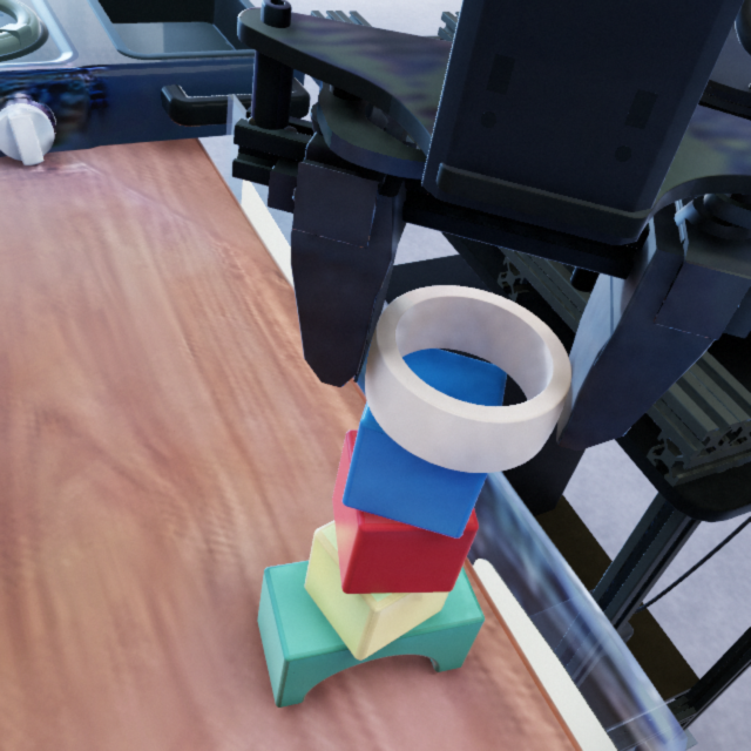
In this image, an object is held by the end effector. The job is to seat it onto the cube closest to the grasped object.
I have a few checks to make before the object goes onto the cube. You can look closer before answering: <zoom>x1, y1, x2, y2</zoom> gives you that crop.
<zoom>280, 280, 580, 580</zoom>
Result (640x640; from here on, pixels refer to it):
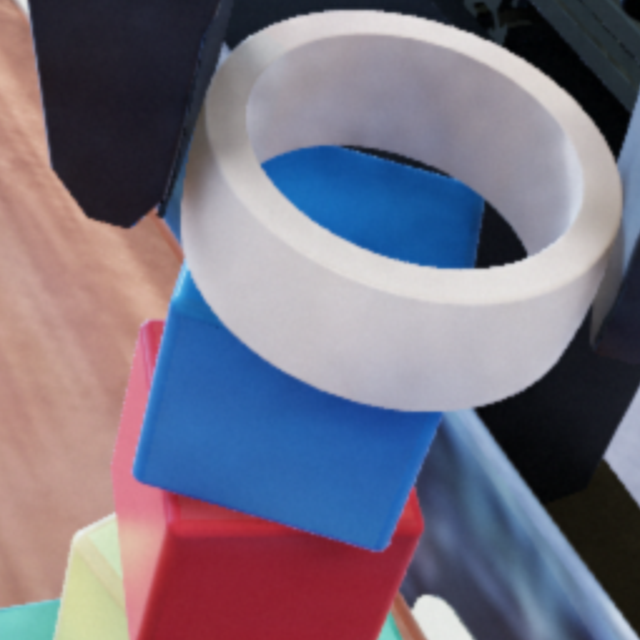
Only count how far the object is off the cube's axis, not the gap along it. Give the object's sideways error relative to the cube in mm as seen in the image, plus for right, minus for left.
+4.3 mm
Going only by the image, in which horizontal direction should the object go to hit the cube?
Leftward
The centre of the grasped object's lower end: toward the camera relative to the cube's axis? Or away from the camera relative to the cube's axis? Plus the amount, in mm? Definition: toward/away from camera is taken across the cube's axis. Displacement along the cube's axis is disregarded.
3.5 mm toward
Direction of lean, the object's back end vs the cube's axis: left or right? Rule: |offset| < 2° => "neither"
neither
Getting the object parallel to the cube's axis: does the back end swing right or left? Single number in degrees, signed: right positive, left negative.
1
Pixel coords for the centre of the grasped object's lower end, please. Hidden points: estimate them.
(378, 255)
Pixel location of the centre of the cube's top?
(338, 238)
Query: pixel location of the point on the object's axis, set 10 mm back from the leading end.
(402, 181)
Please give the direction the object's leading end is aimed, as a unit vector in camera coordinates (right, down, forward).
[-0.16, 0.73, 0.66]
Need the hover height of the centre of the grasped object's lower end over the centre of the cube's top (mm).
2.7
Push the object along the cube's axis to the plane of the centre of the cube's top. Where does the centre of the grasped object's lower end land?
(372, 274)
